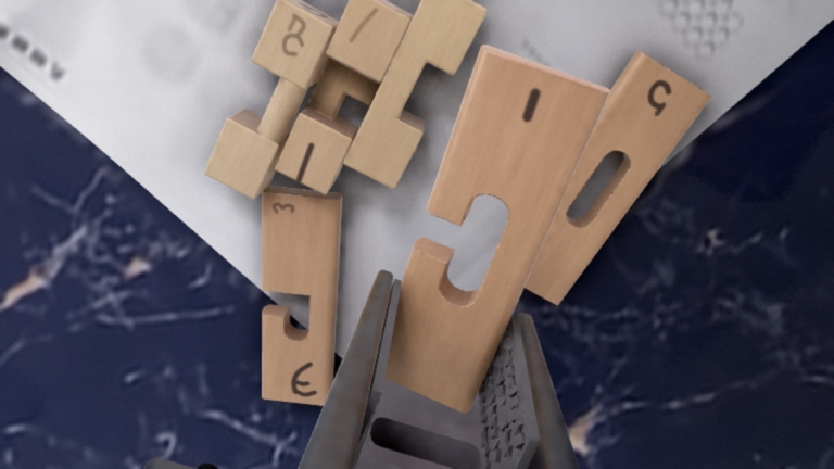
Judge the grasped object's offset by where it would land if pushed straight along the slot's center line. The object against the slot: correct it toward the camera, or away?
toward the camera
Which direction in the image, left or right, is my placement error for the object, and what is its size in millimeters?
Left, 7.0 mm
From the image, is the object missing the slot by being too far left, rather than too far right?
Yes
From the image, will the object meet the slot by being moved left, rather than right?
No
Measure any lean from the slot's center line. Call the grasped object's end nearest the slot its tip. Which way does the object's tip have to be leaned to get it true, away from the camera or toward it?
Toward
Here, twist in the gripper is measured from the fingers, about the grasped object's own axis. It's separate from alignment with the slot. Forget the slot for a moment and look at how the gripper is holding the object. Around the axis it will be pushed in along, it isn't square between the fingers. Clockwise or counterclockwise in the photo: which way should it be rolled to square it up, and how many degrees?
counterclockwise, 12 degrees
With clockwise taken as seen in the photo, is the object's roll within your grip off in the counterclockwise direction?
No
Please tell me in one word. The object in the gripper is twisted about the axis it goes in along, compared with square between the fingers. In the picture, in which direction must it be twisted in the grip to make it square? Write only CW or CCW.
CCW
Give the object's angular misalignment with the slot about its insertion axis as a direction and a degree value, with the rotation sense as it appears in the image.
clockwise 12 deg
